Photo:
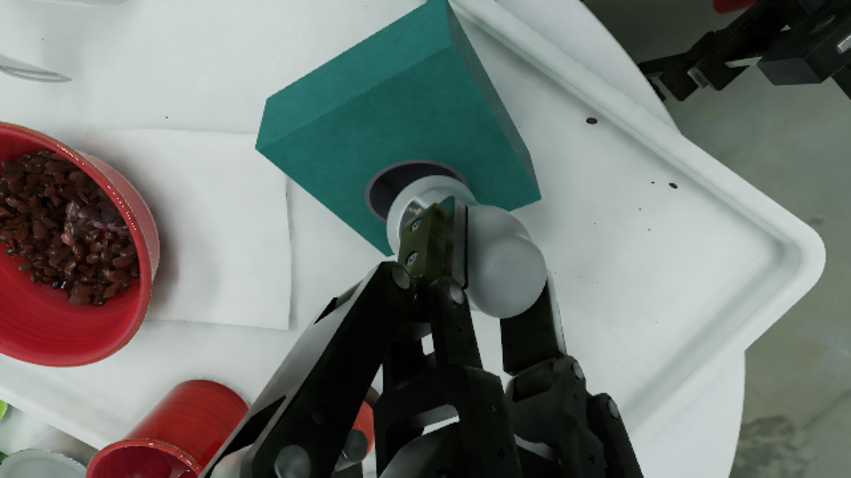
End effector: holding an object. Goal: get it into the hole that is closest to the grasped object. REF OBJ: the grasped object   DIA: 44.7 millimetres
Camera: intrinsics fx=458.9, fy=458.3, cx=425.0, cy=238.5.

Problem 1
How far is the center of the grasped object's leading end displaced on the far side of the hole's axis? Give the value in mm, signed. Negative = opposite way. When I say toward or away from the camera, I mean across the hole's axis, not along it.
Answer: -0.4
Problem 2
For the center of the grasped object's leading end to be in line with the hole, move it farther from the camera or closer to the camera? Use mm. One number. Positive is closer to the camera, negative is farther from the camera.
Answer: -0.4
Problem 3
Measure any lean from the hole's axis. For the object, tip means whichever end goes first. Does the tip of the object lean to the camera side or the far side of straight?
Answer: It leans to the far side, by 34°.
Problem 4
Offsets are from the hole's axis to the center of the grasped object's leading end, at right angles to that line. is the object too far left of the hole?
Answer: no
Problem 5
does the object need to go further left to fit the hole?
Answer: yes
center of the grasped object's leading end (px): (433, 223)
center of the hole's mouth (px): (417, 197)
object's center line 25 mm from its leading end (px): (455, 240)
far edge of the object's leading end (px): (445, 264)
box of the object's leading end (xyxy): [386, 174, 476, 269]
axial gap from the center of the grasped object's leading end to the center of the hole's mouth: 16.6 mm
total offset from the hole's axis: 6.4 mm
